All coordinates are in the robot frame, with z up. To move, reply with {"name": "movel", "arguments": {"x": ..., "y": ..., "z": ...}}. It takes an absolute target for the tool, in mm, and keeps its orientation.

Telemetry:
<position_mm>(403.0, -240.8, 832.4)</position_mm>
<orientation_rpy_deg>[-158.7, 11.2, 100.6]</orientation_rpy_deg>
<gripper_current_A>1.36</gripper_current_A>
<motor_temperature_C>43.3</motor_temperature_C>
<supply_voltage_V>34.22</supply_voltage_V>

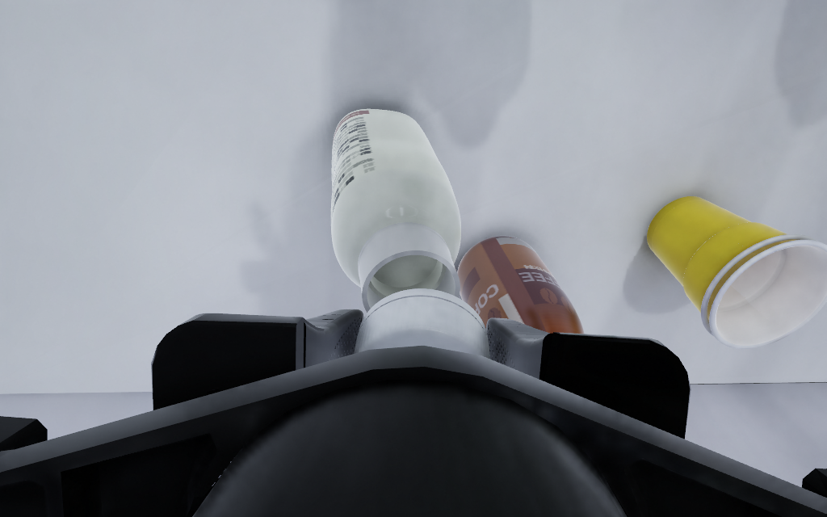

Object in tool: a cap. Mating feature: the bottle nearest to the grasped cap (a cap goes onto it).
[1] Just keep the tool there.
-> {"name": "movel", "arguments": {"x": 403.0, "y": -240.8, "z": 832.4}}

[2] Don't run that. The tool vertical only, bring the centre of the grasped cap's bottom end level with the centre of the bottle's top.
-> {"name": "movel", "arguments": {"x": 403.0, "y": -240.8, "z": 809.7}}
